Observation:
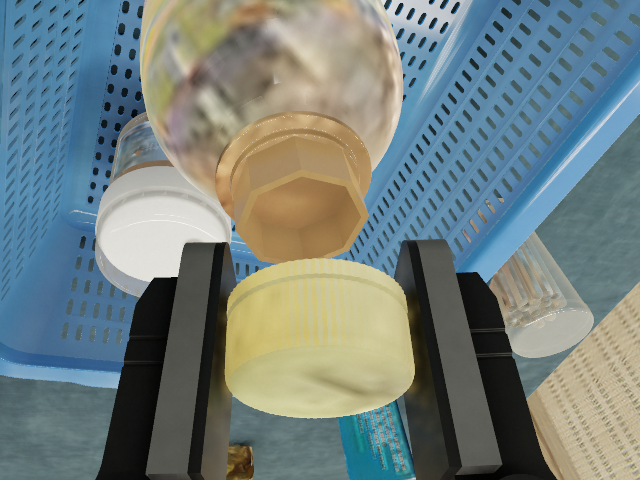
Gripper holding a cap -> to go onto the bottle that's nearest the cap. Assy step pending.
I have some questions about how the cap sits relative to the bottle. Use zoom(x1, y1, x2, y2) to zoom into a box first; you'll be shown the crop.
zoom(220, 120, 520, 420)
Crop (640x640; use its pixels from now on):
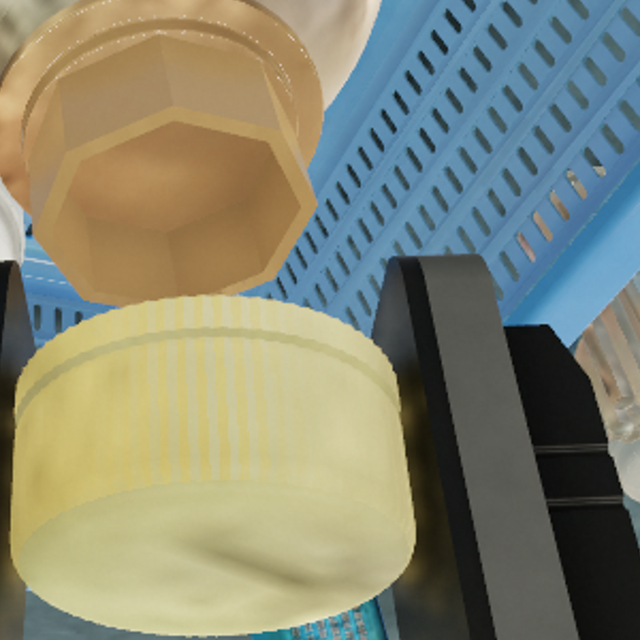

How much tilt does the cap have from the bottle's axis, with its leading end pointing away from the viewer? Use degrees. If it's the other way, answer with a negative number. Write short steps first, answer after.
If it were straight, the cap would be seen about 53° from end-on
It's seen about 60° from end-on
Its tail end leans 60 - 53 = 7° away from the viewer, so its leading end points toward the viewer
=> -7

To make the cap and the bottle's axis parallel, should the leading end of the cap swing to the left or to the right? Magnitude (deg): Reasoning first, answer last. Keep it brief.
Leading end at [206, 402]
10 mm back along its center line: [210, 519]
If it were straight, that would be at [226, 509]
The difference has a component of 18.4 px to the left
At about 13.42 px/mm, that's 18.4 / 13.42 = 1.4 mm
Its tail end leans asin(1.4 / 10) = 8° that way, so its leading end points to the right
=> Left, 8°

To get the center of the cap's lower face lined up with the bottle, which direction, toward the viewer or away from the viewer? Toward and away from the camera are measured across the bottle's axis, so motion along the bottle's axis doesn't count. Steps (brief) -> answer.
Leading end at [206, 402], bottle at [178, 219]
Gap along the axis ≈ 16.8 mm
Pushed straight on, it lands at [179, 256]
Its miss has a component of 36.0 px away from the viewer
Scale that way ≈ 8.0 px/mm
Offset = 36.0 / 8.0 = 4.5 mm
=> Toward

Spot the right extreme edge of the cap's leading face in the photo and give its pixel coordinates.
[397, 388]

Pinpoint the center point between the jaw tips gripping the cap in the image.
[207, 384]
